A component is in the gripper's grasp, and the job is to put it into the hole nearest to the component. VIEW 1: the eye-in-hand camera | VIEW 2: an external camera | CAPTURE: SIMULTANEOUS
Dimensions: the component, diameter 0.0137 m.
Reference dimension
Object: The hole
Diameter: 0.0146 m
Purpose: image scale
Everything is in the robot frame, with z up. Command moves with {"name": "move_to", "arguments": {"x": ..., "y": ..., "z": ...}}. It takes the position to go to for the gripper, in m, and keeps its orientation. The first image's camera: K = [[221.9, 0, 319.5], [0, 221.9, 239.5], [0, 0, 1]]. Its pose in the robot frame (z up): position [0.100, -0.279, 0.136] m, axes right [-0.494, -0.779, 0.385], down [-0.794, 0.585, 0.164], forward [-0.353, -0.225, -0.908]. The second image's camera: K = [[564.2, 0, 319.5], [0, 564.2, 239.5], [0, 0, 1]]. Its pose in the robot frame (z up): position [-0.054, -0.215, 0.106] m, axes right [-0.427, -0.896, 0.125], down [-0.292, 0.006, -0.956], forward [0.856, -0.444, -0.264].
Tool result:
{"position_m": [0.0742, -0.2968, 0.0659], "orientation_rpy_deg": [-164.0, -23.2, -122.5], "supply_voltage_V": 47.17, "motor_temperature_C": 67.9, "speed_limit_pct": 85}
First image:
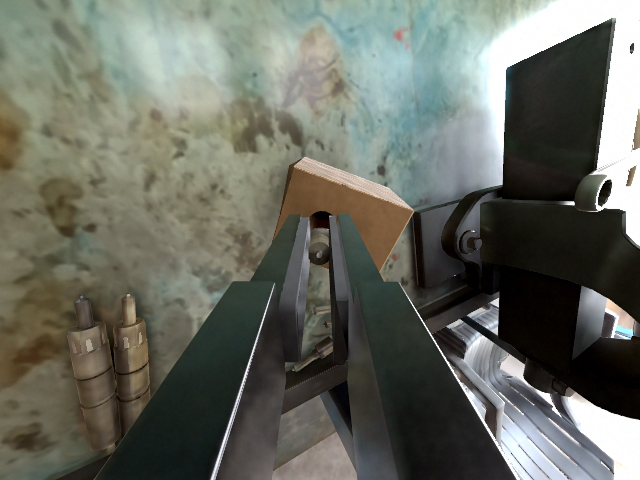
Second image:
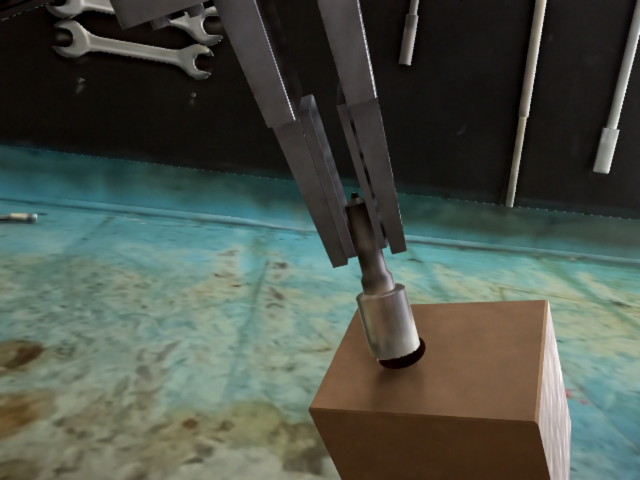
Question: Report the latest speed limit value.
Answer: 85%
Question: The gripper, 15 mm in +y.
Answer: {"name": "move_to", "arguments": {"x": 0.0742, "y": -0.2818, "z": 0.0659}}
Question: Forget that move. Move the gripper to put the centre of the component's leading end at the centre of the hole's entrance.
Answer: {"name": "move_to", "arguments": {"x": 0.0793, "y": -0.3025, "z": 0.0624}}
